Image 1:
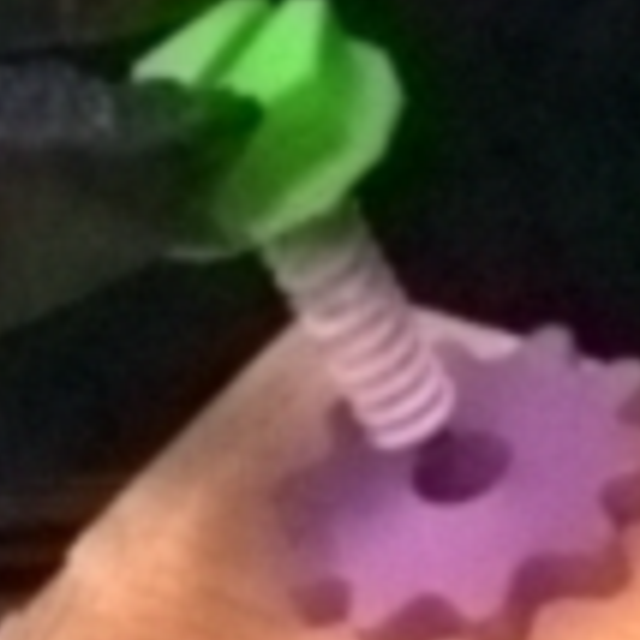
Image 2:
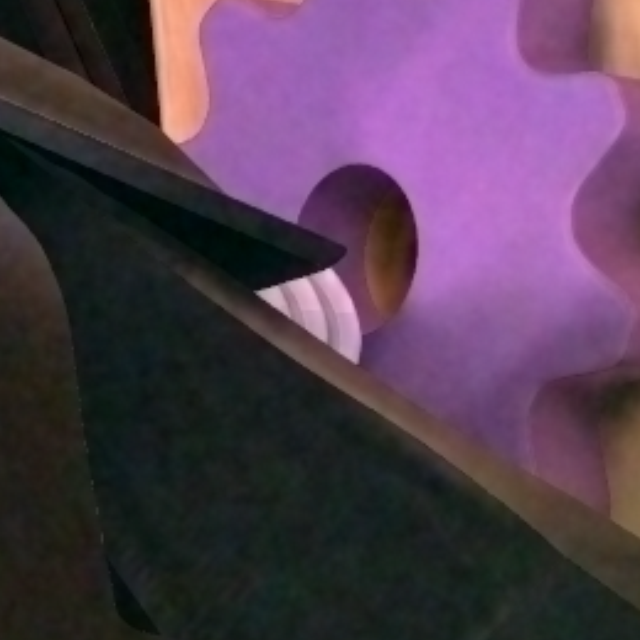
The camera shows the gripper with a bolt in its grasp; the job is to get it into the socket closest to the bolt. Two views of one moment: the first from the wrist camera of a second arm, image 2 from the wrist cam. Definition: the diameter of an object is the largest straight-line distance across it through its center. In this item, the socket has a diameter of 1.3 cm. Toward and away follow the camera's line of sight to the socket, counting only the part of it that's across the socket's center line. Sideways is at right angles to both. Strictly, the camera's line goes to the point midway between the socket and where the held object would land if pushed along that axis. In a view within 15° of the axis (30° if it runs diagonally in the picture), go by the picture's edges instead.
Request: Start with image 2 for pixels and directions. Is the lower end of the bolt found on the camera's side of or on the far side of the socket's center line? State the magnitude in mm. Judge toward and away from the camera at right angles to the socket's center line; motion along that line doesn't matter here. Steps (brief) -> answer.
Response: Image 2: leading end at (314, 332), socket at (352, 249)
Image 1: leading end at (412, 424), socket at (461, 466)
Let g be the gap along the axis, d the offset away from image 2's camera, and s the offset downward in image 2
s ≈ 6.5 mm
In image 2 it looks 2.3 mm out along the axis: 0.69 g + 0.72 d - 0.02 s = 2.3
In image 1 it looks -3.9 mm across the axis (right is positive): 0.93 d - 0.36 s = -3.9
Solving: g = 5.3 mm, d = -1.7 mm
=> 1.7 mm to the camera's side
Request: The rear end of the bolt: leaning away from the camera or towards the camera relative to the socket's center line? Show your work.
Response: If it were straight, the bolt would be seen about 45° from end-on
It's seen about 38° from end-on
Its rear end leans 45 - 38 = 7° towards the camera, so its leading end points away from the camera
=> Towards
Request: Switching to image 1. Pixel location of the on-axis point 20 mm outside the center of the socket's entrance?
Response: (414, 346)
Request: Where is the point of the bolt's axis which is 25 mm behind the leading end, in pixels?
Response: (333, 286)
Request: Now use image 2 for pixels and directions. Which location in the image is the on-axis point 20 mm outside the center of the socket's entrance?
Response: (159, 233)
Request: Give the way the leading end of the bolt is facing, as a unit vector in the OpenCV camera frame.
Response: [0.69, 0.08, 0.72]
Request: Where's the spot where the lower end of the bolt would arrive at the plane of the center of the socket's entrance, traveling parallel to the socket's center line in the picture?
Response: (362, 334)
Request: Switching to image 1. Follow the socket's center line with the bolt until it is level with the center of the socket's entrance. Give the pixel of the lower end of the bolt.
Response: (424, 453)
